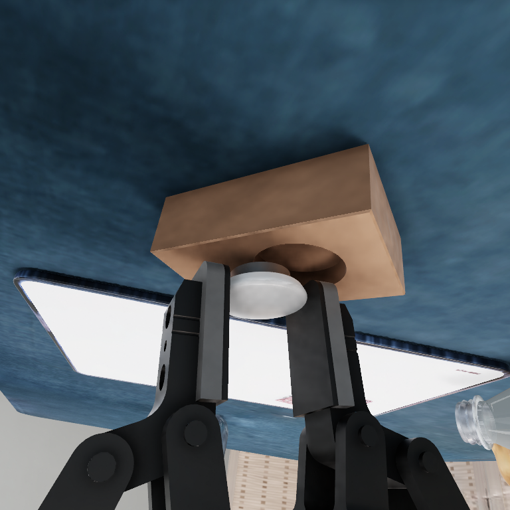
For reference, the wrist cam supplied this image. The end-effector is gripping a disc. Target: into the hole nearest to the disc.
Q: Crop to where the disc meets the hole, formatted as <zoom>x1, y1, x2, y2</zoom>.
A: <zoom>140, 140, 400, 400</zoom>
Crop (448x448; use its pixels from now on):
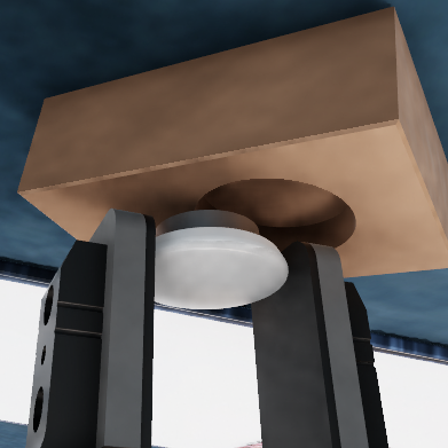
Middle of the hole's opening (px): [273, 222]
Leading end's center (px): [206, 235]
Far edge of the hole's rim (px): [267, 257]
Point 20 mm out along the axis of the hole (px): [266, 324]
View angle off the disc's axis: 63.1°
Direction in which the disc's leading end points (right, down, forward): [-0.02, -0.87, 0.50]
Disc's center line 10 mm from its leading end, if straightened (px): [200, 285]
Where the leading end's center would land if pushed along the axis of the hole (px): [209, 215]
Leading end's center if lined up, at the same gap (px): [272, 241]

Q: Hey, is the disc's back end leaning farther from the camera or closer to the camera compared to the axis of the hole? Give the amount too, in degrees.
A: Farther, 0.9°

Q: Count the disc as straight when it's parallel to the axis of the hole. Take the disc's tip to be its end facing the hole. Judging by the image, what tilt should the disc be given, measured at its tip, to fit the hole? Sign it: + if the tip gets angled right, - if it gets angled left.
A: 7.6°

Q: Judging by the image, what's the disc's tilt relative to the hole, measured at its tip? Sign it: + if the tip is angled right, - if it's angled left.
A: -7.6°
